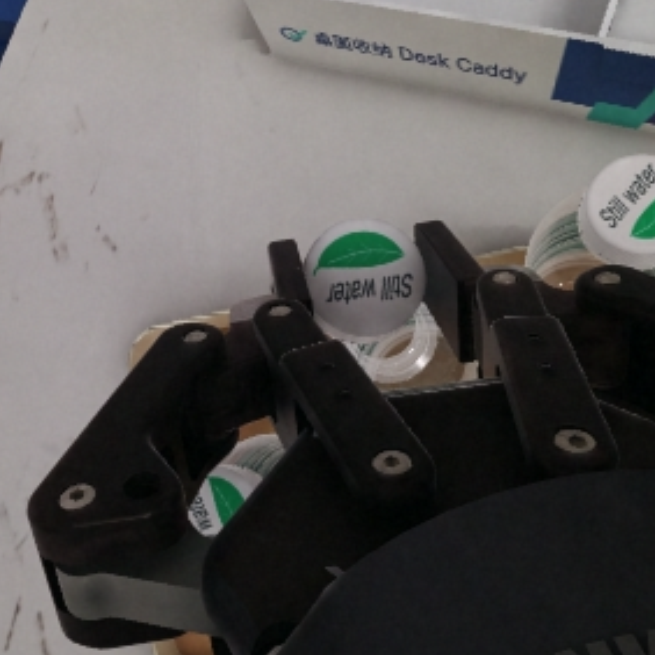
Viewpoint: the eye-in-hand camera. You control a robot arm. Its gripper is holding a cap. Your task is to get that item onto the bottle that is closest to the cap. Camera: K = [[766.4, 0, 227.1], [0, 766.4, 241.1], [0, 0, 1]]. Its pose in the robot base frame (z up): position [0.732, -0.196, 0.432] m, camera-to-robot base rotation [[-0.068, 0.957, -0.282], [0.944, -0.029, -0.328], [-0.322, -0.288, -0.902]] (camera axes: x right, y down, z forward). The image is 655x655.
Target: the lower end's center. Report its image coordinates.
(358, 285)
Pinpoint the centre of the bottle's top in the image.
(380, 324)
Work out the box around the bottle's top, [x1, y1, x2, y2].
[340, 285, 421, 364]
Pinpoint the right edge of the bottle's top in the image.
(422, 321)
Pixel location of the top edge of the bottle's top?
(377, 284)
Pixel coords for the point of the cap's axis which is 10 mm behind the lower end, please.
(362, 279)
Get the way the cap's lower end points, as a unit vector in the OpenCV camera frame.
[0.06, 0.21, 0.98]
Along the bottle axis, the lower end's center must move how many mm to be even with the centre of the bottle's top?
Hard to tell when looking along the axis: about 23 to 49 mm. A look from the side would settle it.
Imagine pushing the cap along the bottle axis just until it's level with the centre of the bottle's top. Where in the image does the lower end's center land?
(376, 311)
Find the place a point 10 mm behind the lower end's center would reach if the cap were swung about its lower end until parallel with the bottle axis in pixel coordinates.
(352, 276)
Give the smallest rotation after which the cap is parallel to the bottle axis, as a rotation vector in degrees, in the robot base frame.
[16, -4, 0]
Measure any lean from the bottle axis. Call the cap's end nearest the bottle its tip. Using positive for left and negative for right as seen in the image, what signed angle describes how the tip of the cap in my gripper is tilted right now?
15°
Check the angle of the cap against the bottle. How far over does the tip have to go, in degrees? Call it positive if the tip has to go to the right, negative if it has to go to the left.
+15°
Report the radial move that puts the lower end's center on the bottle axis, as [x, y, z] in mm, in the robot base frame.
[4.2, 1.1, 0.0]
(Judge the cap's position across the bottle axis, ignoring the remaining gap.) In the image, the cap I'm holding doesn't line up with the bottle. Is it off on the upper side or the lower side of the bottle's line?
upper
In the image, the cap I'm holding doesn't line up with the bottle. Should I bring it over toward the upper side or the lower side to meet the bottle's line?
lower
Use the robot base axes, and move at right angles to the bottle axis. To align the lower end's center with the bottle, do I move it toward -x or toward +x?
+x
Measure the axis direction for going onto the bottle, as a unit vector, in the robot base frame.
[0.00, 0.00, -1.00]
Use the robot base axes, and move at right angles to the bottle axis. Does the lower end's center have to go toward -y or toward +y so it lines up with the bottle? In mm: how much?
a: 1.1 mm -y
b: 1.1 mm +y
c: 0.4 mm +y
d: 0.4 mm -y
b
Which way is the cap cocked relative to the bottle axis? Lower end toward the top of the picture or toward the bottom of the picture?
Up
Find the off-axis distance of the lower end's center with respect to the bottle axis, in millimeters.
4.4 mm
